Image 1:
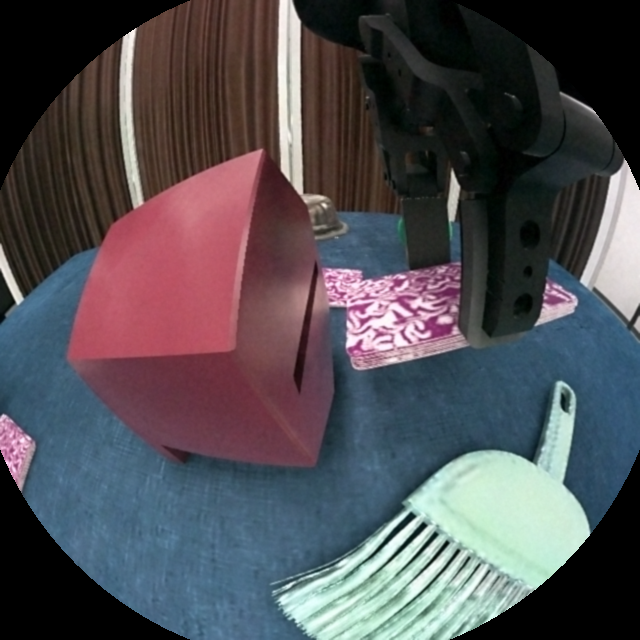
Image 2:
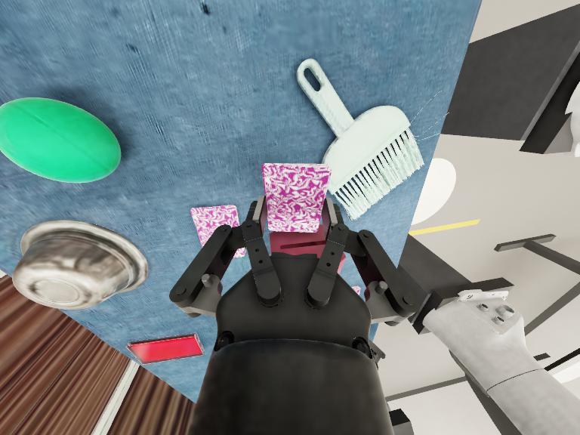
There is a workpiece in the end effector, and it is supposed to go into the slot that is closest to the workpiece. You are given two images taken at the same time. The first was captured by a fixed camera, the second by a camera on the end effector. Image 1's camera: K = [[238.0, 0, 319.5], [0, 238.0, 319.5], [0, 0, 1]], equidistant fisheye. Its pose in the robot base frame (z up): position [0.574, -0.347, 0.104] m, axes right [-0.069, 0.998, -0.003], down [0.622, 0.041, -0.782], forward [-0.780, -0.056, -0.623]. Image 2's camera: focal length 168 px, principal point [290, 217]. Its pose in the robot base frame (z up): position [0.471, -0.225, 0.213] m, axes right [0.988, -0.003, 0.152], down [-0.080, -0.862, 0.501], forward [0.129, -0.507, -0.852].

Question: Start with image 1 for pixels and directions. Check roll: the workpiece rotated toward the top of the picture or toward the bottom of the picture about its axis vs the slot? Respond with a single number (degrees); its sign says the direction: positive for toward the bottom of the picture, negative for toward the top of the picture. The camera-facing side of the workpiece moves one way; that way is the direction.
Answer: -10
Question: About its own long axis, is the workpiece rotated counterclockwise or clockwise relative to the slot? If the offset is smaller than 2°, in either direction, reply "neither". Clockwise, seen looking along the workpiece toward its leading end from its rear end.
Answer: clockwise
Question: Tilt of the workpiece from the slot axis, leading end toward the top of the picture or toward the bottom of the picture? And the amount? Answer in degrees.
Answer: down, 5°
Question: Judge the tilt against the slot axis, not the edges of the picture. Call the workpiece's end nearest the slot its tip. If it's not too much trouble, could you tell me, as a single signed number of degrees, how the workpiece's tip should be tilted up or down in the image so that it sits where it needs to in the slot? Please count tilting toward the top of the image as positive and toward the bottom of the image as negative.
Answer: +5°
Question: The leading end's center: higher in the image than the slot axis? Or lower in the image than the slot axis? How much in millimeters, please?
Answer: lower, 4.8 mm
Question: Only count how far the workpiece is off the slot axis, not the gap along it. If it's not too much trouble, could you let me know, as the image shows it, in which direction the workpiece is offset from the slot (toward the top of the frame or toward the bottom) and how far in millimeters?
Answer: Toward the bottom of the frame, 4.8 mm
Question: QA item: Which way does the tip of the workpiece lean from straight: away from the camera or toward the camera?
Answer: The tip leans 2° away from the camera.
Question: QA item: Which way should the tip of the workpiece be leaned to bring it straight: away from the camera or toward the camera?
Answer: The tip should be leaned 2° toward the camera.
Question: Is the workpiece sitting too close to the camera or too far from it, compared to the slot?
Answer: Too far
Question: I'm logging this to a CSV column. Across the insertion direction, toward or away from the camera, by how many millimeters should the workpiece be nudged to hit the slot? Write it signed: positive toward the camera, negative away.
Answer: 19.2
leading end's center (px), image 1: [347, 316]
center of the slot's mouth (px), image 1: [309, 306]
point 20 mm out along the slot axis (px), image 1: [373, 298]
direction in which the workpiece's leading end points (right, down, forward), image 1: [-0.95, 0.20, 0.22]
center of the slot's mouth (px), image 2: [305, 244]
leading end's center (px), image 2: [293, 230]
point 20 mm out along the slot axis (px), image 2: [307, 233]
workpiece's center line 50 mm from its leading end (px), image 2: [295, 199]
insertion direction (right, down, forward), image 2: [-0.03, 0.74, 0.67]
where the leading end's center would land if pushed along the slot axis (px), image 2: [293, 236]
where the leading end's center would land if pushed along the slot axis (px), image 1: [321, 319]
